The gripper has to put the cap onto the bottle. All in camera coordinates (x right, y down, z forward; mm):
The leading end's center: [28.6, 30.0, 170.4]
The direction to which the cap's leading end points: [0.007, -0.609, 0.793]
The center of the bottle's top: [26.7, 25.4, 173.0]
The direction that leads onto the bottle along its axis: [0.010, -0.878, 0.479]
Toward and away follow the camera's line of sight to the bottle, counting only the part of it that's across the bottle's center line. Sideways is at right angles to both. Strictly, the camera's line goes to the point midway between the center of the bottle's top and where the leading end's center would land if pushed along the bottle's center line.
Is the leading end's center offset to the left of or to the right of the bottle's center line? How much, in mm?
right, 2 mm

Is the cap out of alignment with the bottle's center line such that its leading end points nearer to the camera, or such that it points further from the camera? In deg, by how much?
further, 24°

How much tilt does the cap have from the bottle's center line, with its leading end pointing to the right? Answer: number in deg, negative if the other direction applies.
-4
